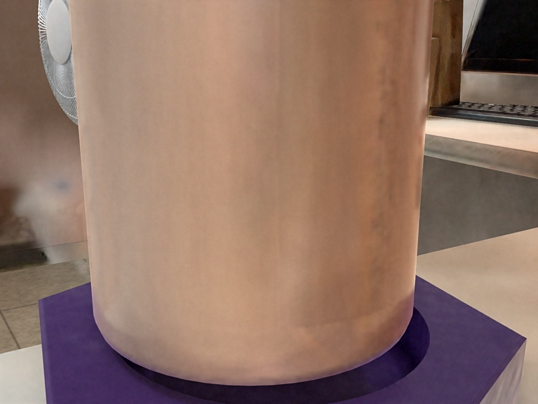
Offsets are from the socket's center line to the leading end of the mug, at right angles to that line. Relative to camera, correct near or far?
Far
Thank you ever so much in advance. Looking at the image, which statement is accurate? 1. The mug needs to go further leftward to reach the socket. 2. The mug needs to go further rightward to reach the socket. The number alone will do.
2
